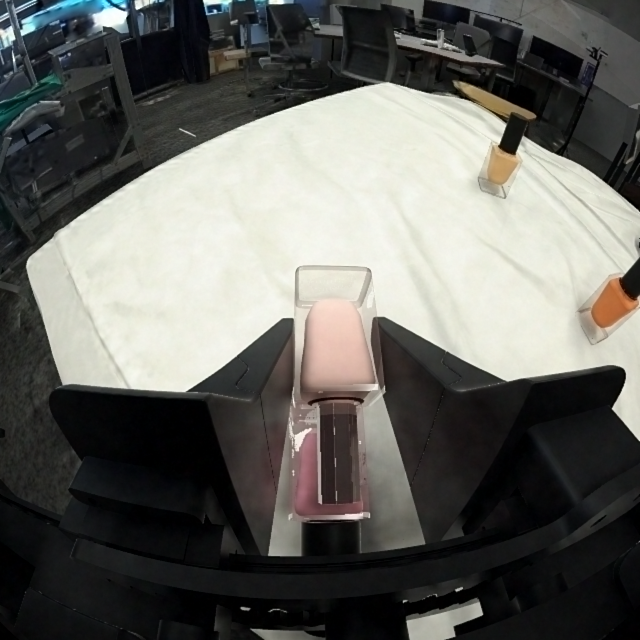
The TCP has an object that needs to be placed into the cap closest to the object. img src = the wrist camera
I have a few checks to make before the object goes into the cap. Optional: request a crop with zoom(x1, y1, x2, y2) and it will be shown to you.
zoom(230, 330, 450, 550)
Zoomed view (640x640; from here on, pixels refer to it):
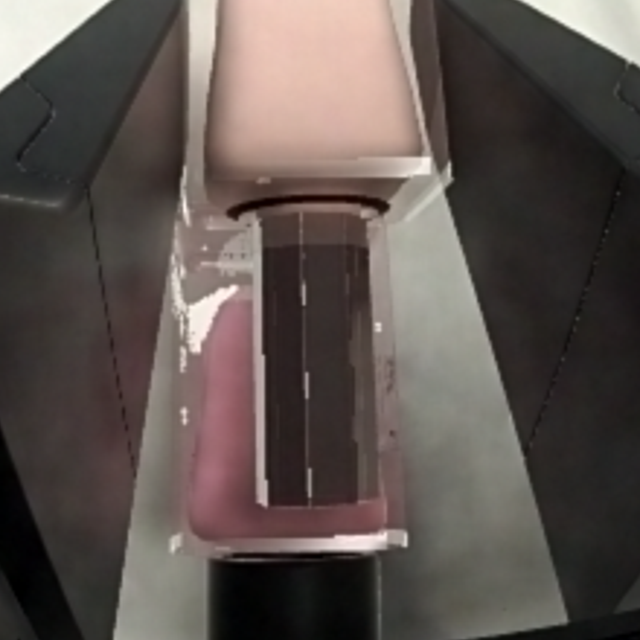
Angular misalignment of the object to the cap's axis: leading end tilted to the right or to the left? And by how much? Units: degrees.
0 deg
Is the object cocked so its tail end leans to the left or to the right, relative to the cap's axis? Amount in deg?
0 deg
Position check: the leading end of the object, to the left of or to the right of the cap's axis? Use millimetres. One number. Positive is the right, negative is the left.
2.7
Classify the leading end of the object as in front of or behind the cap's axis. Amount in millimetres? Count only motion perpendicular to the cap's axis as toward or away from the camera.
Hard to tell from this view: somewhere between 8.0 mm in front and 15.0 mm behind. I'd look again from closer, or from another side.
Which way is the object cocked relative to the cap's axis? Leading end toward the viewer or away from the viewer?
away
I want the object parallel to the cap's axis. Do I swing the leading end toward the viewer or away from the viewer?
toward
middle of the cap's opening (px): (292, 555)
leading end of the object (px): (318, 501)
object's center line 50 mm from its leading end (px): (303, 60)
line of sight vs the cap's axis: 87 deg
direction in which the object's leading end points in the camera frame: [0.02, 0.90, -0.44]
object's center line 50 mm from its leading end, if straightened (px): (306, 81)
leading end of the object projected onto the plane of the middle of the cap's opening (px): (319, 552)
